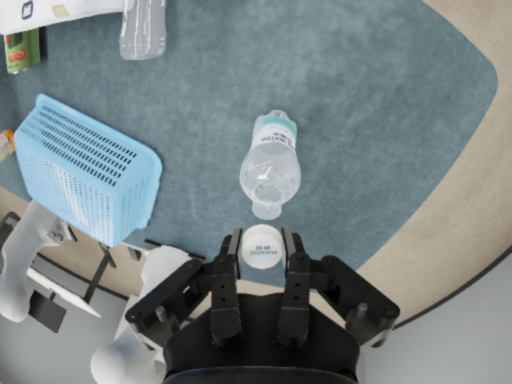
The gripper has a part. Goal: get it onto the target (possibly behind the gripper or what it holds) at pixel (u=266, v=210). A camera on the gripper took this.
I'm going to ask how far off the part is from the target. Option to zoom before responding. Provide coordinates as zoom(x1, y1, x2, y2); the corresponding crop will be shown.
zoom(220, 180, 320, 280)
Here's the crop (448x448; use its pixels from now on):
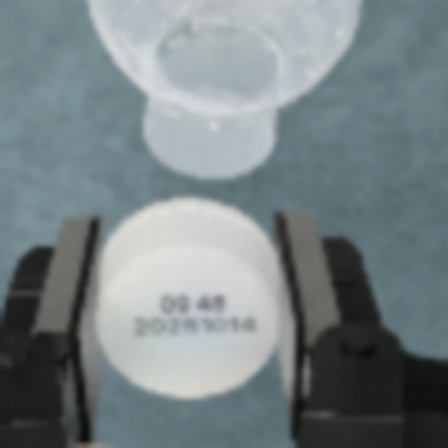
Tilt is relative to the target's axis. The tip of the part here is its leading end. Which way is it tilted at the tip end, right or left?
left
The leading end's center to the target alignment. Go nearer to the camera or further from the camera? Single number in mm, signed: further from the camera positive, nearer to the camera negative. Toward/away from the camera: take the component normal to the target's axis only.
0
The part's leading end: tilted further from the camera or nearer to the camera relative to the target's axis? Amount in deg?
22.6° further
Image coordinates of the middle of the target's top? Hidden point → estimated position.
(208, 134)
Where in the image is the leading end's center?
(189, 278)
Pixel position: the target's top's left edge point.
(143, 127)
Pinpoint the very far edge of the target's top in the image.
(203, 178)
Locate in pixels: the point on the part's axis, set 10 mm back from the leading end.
(188, 311)
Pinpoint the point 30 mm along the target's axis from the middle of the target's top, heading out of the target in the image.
(193, 261)
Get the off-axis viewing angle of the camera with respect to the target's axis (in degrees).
46.2
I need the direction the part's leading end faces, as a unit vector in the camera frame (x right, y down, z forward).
[0.03, -0.33, 0.94]
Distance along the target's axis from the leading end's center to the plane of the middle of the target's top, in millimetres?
33 mm
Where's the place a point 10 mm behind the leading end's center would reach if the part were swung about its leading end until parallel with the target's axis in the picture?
(183, 327)
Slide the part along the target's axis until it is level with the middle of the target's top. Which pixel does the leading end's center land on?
(206, 135)
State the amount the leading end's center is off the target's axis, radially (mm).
1
